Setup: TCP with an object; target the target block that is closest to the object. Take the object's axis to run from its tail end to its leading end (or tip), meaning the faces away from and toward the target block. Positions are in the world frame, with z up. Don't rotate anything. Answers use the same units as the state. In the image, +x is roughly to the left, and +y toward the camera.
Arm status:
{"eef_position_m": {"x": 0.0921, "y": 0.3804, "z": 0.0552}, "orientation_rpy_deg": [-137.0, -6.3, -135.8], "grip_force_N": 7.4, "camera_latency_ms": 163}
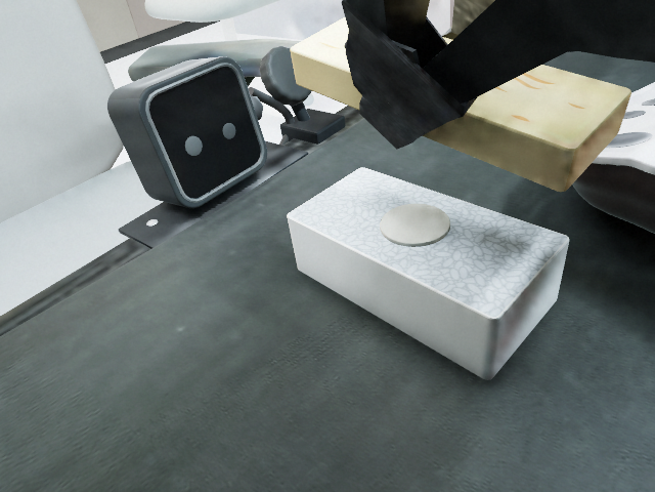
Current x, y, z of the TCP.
{"x": 0.0921, "y": 0.3804, "z": 0.0552}

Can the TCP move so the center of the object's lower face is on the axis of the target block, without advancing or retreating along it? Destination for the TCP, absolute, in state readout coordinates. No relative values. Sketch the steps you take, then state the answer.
Now at {"x": 0.0921, "y": 0.3804, "z": 0.0552}
Move by {"x": 0.0068, "y": 0.0044, "z": 0.0000}
x: 0.0921 + 0.0068 = 0.0989
y: 0.3804 + 0.0044 = 0.3848
z: 0.0552 + 0.0000 = 0.0552
Answer: {"x": 0.0989, "y": 0.3848, "z": 0.0552}

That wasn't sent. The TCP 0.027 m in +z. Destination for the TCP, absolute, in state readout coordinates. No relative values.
{"x": 0.0921, "y": 0.3804, "z": 0.0822}

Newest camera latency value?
163 ms
